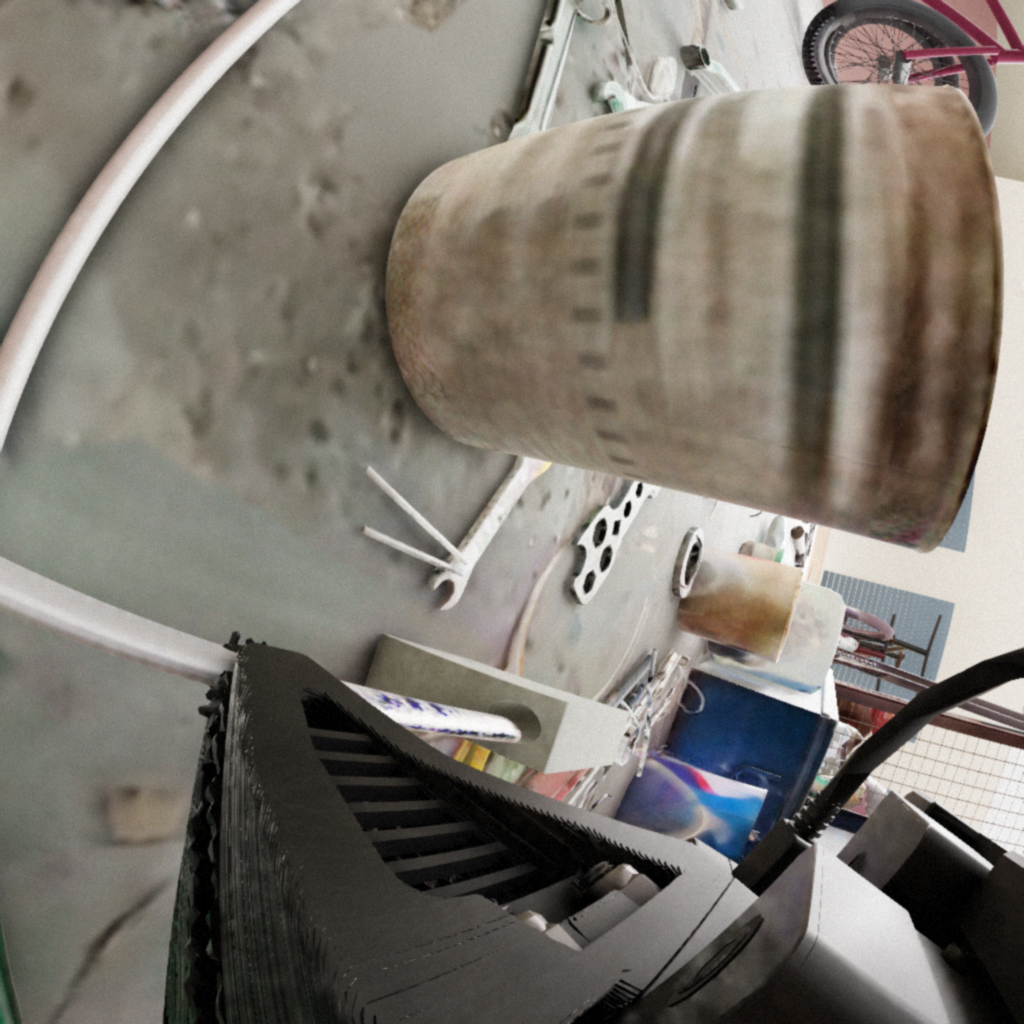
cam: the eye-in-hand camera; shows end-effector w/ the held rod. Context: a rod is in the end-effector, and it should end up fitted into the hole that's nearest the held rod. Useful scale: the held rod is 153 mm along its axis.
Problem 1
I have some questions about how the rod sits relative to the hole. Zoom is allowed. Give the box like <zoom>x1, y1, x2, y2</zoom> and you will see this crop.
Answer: <zoom>330, 610, 580, 860</zoom>
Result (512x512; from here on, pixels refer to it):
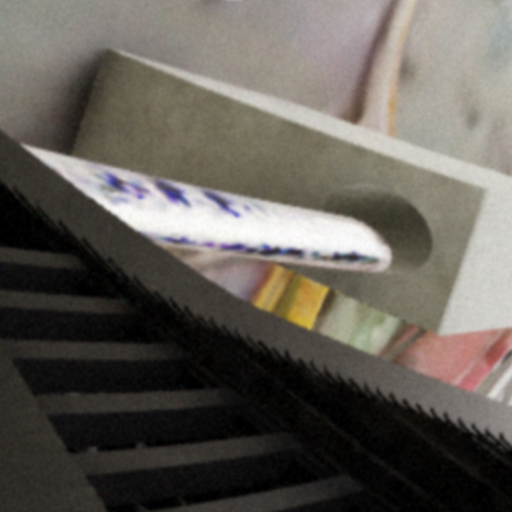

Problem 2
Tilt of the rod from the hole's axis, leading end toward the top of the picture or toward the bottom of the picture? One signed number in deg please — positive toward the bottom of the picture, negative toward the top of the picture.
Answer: +3

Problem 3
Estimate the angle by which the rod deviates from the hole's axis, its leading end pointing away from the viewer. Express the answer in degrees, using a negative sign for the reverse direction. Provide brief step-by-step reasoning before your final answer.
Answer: If it were straight, the rod would be seen about 29° from end-on
It's seen about 35° from end-on
Its tail end leans 35 - 29 = 6° away from the viewer, so its leading end points toward the viewer
Answer: -6

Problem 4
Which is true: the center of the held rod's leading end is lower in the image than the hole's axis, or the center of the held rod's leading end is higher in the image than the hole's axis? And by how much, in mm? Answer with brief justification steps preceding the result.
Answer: Leading end at (357, 244), hole at (376, 228)
Gap along the axis ≈ 4.7 mm
Pushed straight in, it lands at (373, 245)
Its miss has a component of 17.1 px toward the bottom of the picture
Scale that way ≈ 7.07 px/mm
Offset = 17.1 / 7.07 = 2.4 mm
Answer: lower, 2.4 mm
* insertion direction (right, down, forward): [0.48, 0.38, 0.79]
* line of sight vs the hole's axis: 28°
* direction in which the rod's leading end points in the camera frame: [0.55, 0.41, 0.73]
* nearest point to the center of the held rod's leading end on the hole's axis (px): (360, 226)
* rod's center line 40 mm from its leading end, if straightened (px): (169, 227)
